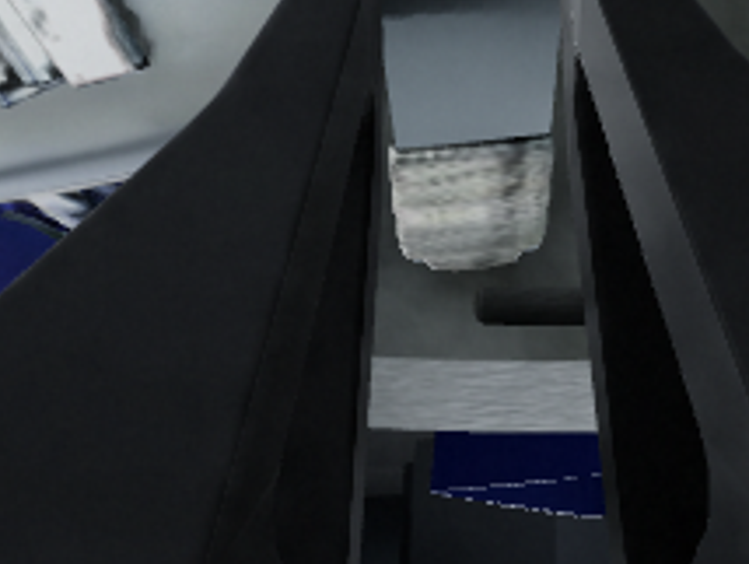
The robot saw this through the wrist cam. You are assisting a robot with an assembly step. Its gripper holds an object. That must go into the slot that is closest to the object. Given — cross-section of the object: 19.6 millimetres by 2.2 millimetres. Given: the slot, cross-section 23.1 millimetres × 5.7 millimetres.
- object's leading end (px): (473, 262)
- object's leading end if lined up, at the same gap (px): (557, 306)
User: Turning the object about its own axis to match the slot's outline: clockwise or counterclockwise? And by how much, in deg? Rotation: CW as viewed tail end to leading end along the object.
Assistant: 7.6° clockwise
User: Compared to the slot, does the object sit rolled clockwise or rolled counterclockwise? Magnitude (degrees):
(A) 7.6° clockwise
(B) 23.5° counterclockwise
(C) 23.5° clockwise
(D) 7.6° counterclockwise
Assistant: D
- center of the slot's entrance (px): (557, 306)
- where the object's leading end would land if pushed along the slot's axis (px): (473, 263)
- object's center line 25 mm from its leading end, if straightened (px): (474, 202)
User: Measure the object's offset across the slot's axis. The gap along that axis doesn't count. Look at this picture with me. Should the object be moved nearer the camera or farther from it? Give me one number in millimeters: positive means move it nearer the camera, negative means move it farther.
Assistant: +5.4 mm
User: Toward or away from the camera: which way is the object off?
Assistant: Away from the camera
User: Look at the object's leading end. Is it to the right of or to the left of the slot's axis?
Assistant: left
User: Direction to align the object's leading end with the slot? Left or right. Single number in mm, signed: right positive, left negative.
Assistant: 12.2
